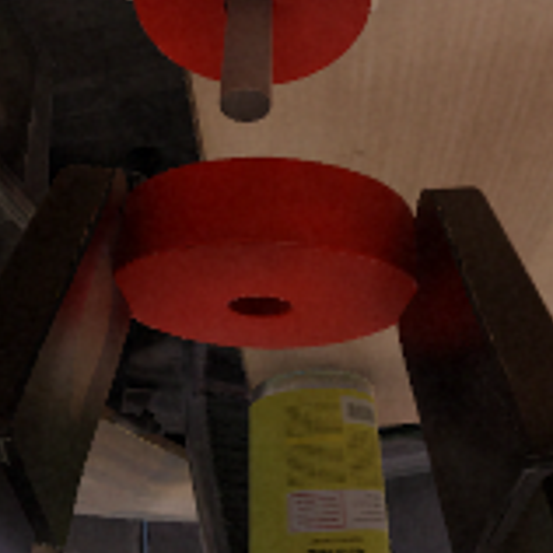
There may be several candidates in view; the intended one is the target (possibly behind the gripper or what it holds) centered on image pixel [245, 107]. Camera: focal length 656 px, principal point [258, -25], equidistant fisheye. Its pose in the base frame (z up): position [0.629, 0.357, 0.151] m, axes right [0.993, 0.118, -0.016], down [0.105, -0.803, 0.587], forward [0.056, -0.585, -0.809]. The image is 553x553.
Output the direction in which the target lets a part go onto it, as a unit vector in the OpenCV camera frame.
[0.02, -0.59, 0.81]

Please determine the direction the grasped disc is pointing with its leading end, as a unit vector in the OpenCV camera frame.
[0.03, -0.66, 0.75]

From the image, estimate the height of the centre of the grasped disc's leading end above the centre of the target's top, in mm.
13.5

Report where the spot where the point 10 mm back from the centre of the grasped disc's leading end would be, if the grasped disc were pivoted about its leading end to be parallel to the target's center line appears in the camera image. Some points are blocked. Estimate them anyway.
[265, 303]

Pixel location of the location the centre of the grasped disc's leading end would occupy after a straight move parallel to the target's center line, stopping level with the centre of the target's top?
[267, 150]

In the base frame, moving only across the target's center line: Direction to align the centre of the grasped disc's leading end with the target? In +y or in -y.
+y

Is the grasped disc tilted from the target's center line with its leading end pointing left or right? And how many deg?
1 degree right

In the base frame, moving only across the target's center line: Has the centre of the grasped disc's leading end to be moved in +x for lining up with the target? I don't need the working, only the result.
No

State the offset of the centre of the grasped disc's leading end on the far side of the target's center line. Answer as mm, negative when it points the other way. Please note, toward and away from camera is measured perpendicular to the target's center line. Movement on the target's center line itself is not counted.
8.7

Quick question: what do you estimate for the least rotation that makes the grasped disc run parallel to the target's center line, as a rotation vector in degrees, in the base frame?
[-6, 0, 0]

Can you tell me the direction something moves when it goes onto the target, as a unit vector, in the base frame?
[0.00, 0.00, -1.00]

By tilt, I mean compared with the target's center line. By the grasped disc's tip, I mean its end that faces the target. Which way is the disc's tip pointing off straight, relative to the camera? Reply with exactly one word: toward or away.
toward

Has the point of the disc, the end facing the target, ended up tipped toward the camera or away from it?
Toward the camera
